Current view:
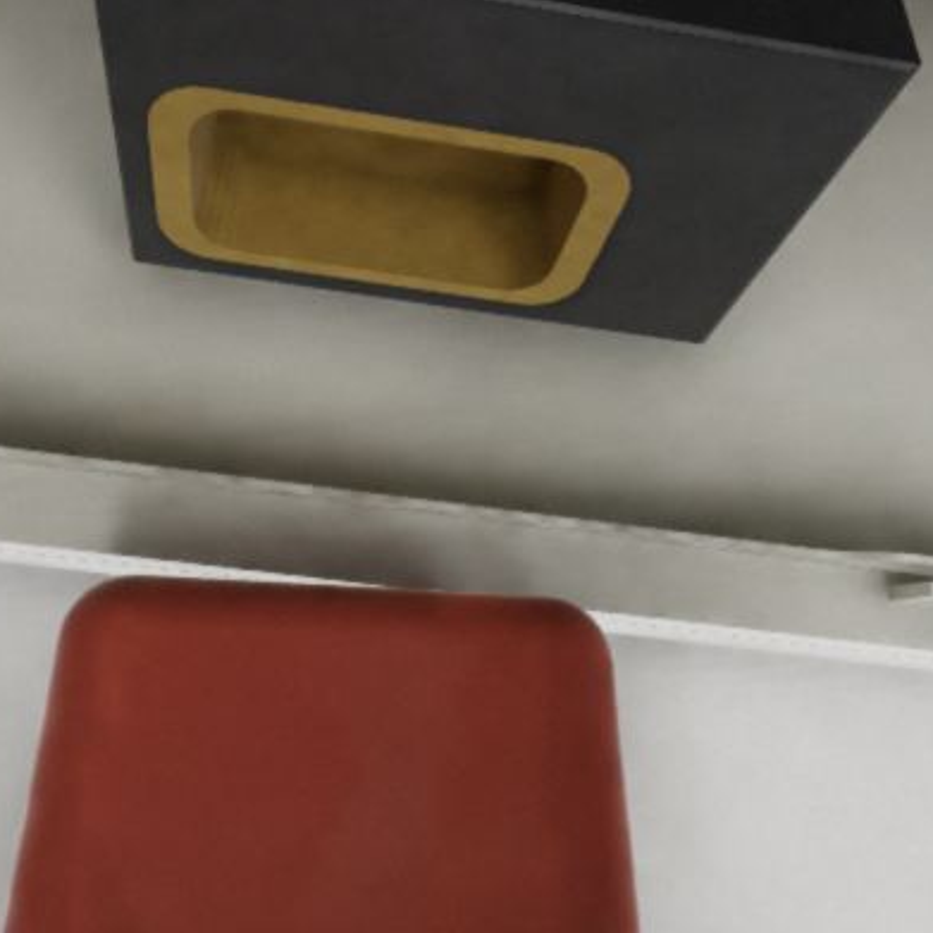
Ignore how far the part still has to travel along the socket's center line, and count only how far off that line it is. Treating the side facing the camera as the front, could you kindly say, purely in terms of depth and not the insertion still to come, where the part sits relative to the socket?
In front of it

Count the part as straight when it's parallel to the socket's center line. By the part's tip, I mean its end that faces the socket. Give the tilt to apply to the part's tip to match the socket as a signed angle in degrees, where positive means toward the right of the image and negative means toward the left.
+4°

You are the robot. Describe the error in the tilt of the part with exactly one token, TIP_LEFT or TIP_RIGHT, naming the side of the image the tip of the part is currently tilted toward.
TIP_LEFT
